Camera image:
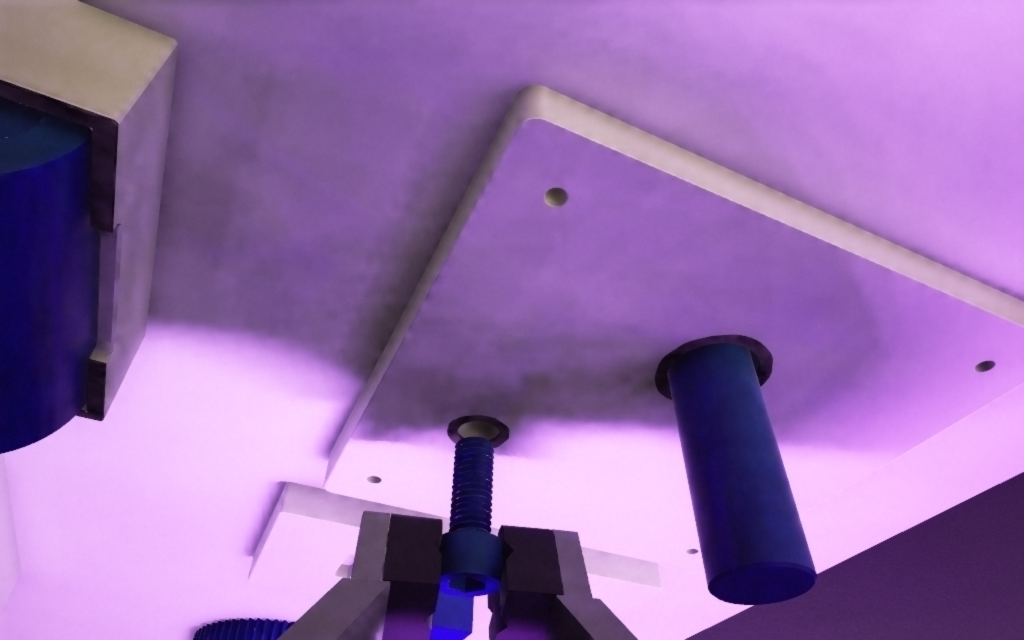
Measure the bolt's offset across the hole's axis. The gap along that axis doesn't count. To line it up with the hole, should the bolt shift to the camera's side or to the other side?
the other side
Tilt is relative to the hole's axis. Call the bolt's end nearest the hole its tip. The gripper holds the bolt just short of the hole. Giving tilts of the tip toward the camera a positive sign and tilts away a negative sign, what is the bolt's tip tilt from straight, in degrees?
+2°
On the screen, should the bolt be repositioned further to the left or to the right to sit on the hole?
It should be repositioned further to the right.
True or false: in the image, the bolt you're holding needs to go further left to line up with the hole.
False
